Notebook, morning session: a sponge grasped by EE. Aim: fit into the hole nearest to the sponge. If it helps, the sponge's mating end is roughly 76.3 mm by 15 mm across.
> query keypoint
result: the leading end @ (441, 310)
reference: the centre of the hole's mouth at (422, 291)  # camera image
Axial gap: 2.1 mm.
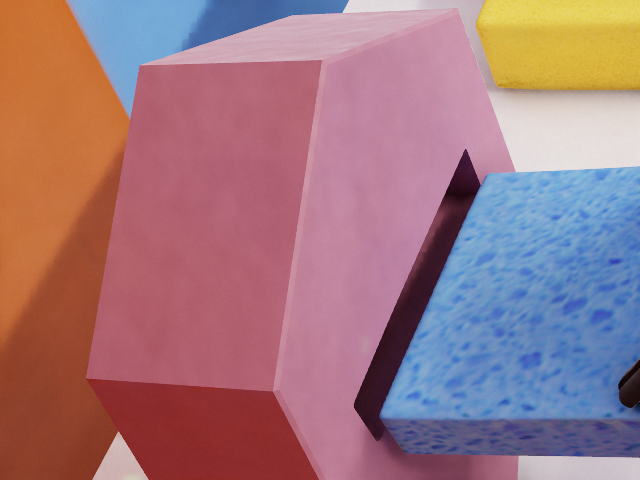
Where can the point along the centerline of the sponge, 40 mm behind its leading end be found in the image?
(614, 307)
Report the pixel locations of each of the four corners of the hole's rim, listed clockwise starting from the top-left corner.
(466, 145), (484, 195), (376, 449), (352, 400)
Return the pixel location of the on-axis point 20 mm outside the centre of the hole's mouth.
(507, 294)
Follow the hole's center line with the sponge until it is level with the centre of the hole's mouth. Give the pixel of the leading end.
(433, 309)
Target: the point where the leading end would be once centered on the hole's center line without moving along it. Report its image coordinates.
(431, 291)
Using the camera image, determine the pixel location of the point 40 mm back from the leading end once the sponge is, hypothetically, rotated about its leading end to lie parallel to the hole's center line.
(615, 317)
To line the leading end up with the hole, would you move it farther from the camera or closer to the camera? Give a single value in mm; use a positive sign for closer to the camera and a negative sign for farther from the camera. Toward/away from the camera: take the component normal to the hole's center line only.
6
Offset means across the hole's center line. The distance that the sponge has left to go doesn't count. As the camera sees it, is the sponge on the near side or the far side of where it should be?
the far side
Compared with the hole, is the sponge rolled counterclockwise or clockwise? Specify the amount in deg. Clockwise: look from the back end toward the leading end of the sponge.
Clockwise, 2°
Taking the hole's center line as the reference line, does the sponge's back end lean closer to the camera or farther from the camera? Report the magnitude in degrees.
Closer, 1°
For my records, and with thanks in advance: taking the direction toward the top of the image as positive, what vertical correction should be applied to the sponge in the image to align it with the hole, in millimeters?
+4 mm
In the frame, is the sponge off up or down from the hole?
down
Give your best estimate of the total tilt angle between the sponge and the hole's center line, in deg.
3°
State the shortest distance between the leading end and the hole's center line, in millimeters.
7 mm
